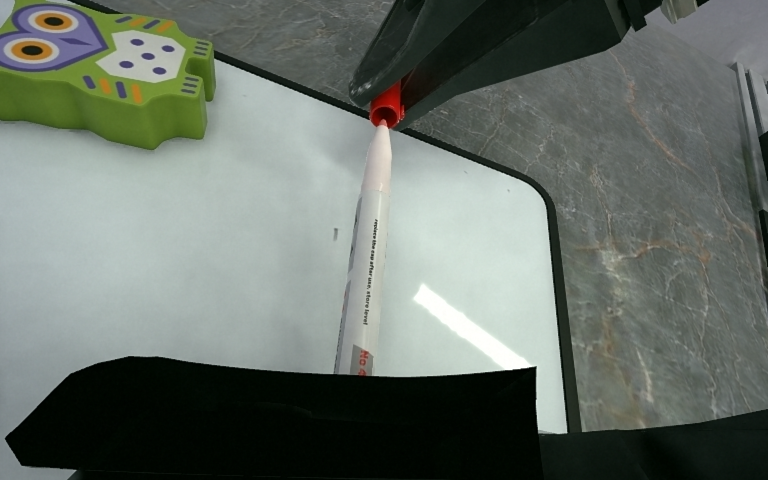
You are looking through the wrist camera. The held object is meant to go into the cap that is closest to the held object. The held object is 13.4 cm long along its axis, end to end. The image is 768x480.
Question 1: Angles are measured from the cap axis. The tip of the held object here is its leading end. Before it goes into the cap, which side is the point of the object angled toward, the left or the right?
It's angled toward the right.
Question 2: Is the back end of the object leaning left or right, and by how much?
Left, 3°
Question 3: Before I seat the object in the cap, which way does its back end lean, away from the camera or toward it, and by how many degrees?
Away from the camera, by 7 degrees.
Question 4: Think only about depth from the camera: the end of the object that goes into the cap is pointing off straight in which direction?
Toward the camera
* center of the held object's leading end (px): (383, 120)
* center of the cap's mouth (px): (384, 117)
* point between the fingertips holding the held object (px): (351, 379)
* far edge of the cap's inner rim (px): (384, 127)
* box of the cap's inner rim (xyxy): [372, 106, 397, 127]
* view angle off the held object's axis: 45°
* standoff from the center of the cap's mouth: 2 mm
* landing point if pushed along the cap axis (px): (383, 117)
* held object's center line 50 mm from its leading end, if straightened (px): (378, 239)
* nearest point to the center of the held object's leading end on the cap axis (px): (384, 120)
